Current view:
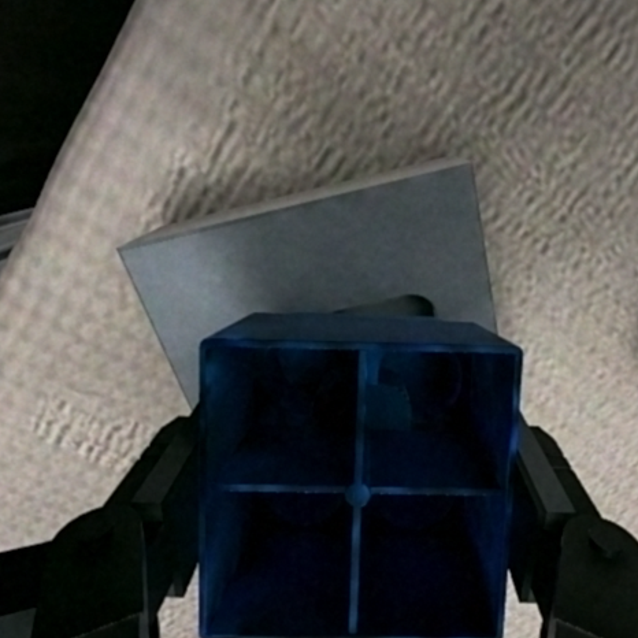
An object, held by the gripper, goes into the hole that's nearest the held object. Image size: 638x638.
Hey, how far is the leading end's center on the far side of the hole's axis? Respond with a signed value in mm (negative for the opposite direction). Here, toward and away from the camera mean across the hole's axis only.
0
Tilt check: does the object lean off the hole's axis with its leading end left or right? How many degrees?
1° right
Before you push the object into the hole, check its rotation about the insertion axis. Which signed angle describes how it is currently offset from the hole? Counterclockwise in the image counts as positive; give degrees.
-16°
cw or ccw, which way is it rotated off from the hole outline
cw
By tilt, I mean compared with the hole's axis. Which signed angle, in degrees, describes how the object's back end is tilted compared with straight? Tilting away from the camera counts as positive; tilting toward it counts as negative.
-16°
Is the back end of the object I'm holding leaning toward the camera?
Yes.
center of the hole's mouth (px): [363, 390]
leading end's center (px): [362, 407]
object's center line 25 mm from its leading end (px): [360, 437]
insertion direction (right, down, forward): [-0.03, -0.37, 0.93]
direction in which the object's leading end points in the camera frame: [-0.03, -0.09, 1.00]
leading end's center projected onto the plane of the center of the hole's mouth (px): [362, 390]
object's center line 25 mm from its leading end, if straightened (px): [361, 460]
